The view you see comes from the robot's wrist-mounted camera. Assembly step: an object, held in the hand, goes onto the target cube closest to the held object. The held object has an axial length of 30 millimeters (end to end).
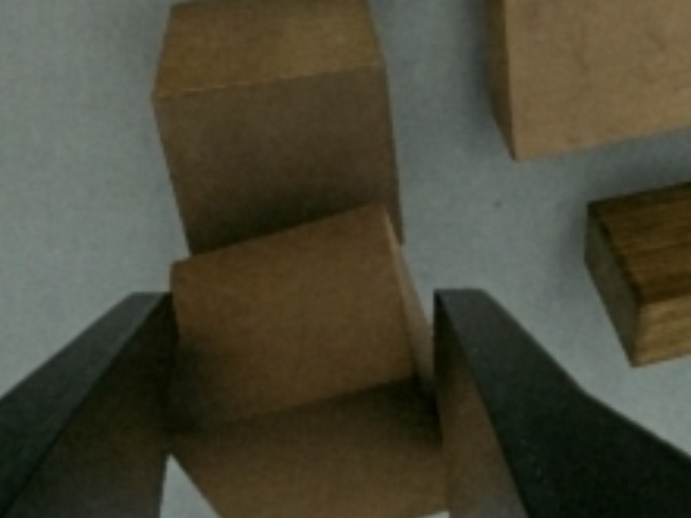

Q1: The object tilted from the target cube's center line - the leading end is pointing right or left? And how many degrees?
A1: 1 degree left

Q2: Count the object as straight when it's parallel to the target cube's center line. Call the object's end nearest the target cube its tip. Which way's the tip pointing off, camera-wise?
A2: Toward the camera.

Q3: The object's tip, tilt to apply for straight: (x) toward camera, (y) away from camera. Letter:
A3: y

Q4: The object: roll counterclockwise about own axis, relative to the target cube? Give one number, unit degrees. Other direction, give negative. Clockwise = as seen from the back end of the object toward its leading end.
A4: 11

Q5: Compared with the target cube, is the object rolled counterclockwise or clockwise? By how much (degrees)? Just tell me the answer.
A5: 11 degrees counterclockwise

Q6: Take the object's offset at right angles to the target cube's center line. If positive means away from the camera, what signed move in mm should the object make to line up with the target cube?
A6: -19.8 mm

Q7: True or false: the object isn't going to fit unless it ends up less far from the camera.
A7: True
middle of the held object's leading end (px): (308, 304)
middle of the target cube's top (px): (284, 178)
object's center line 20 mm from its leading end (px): (318, 414)
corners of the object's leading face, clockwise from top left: (168, 260), (381, 197), (435, 340), (246, 391)
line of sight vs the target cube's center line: 34 degrees
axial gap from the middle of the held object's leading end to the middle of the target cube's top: 3.0 mm
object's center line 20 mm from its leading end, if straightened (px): (315, 409)
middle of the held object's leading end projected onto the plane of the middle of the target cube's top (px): (307, 290)
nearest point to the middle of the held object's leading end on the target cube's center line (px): (284, 191)
